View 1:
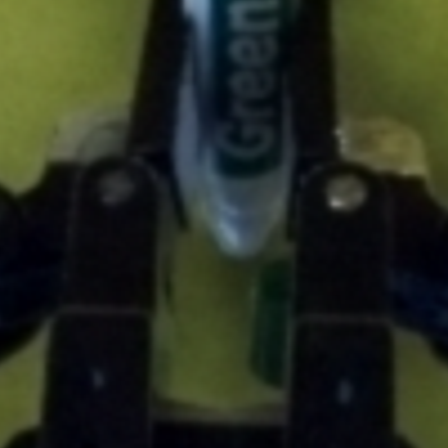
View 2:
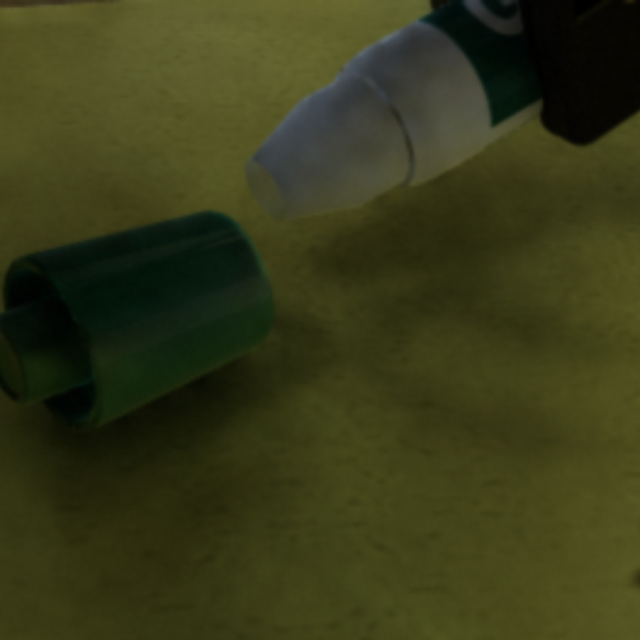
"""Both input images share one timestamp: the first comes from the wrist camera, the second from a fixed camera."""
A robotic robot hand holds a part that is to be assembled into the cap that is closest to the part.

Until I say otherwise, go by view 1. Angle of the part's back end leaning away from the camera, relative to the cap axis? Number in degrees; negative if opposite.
-13
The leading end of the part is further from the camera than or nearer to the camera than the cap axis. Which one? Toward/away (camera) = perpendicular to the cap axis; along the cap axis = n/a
Nearer
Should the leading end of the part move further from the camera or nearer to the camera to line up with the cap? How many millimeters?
2 mm further
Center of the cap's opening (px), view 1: (293,281)
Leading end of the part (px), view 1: (241,241)
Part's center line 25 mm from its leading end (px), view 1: (240,152)
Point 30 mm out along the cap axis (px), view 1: (297,158)
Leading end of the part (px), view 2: (265,190)
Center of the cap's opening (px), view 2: (232,278)
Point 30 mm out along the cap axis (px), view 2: (436,203)
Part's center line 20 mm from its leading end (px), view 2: (395,116)
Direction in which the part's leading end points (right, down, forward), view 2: [-0.74, 0.52, -0.43]
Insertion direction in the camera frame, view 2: [-0.73, 0.36, -0.58]
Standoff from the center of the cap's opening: 12 mm
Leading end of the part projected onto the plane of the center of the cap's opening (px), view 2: (180,219)
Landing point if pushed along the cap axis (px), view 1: (241,287)
